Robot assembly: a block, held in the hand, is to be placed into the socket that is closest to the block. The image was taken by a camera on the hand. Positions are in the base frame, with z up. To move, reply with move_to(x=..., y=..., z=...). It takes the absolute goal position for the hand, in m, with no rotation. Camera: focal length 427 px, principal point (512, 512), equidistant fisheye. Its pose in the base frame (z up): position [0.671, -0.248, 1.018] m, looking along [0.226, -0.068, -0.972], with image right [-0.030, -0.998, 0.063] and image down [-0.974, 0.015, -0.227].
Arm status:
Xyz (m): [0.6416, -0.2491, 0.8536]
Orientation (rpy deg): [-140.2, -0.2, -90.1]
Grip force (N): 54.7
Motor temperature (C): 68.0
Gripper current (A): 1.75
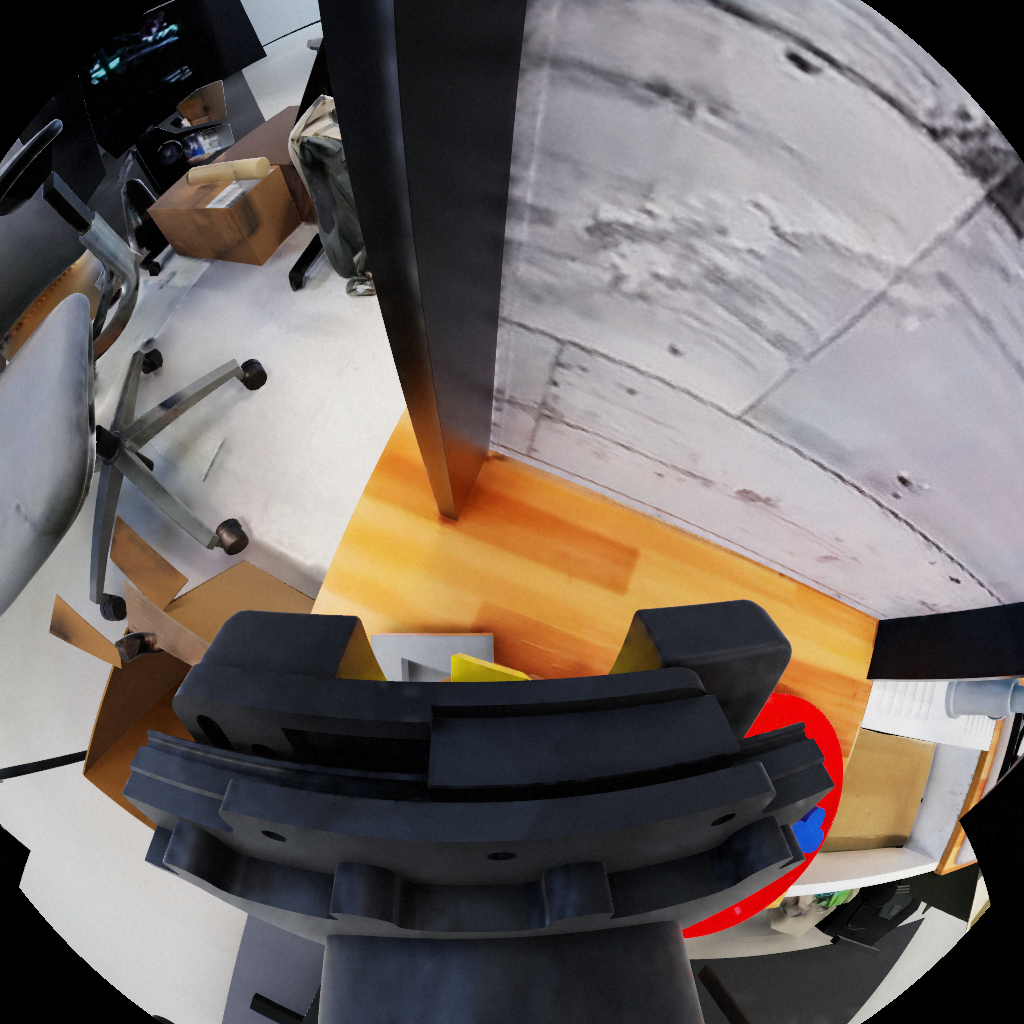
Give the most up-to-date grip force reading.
54.7 N

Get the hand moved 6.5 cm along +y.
move_to(x=0.6416, y=-0.1841, z=0.8536)

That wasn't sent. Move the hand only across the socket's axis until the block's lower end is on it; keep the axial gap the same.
move_to(x=0.6345, y=-0.2208, z=0.8536)
